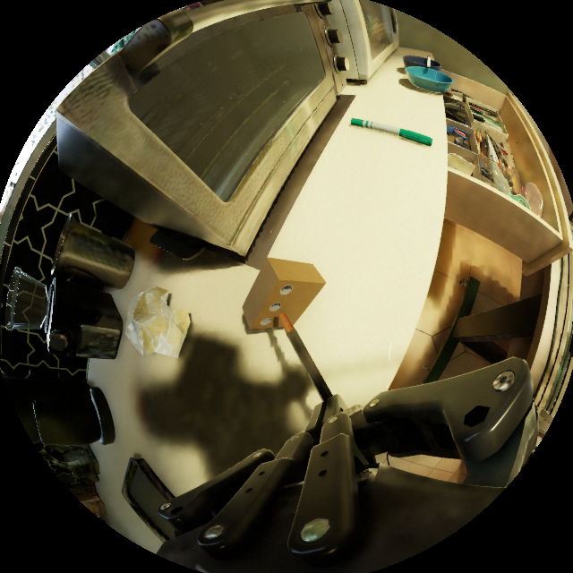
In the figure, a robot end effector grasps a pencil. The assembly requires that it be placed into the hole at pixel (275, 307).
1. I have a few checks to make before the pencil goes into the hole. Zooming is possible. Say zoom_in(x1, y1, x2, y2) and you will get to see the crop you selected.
zoom_in(230, 270, 330, 370)
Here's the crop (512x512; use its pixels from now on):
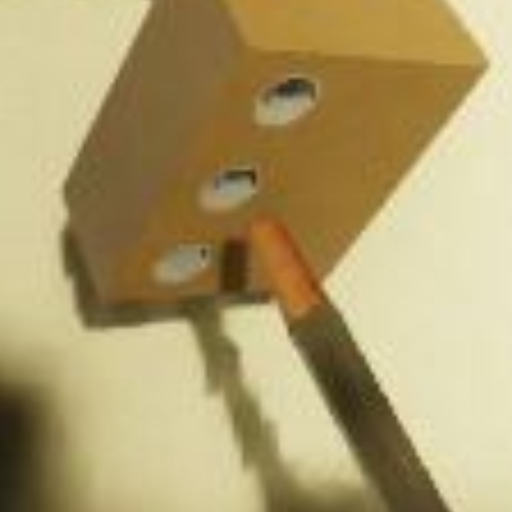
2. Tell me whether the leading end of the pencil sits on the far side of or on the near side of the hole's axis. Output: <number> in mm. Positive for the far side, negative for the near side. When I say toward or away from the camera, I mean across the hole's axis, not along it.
-7
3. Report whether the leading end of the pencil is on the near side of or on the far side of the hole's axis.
near side
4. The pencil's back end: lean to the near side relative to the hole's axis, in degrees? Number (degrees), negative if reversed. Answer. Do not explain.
-5
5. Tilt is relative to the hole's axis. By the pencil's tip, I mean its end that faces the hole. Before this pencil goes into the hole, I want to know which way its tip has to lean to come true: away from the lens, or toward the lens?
Away from the lens
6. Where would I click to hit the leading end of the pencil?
x=254, y=210
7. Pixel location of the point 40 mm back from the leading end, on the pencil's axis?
x=387, y=458
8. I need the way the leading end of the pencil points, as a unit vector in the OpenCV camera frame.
[-0.44, -0.74, 0.52]
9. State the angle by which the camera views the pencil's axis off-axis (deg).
64°
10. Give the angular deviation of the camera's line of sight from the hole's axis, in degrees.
58°
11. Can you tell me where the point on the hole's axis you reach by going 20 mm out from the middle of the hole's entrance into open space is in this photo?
x=281, y=297
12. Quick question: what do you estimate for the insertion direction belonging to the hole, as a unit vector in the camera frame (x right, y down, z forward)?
[-0.39, -0.71, 0.59]
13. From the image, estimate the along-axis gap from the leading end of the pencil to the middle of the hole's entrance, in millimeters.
9 mm
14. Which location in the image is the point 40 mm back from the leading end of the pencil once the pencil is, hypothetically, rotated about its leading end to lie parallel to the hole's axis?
x=375, y=458
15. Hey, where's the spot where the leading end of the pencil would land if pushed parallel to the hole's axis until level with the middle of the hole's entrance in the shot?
x=231, y=162
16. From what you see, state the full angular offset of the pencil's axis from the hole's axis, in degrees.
5°
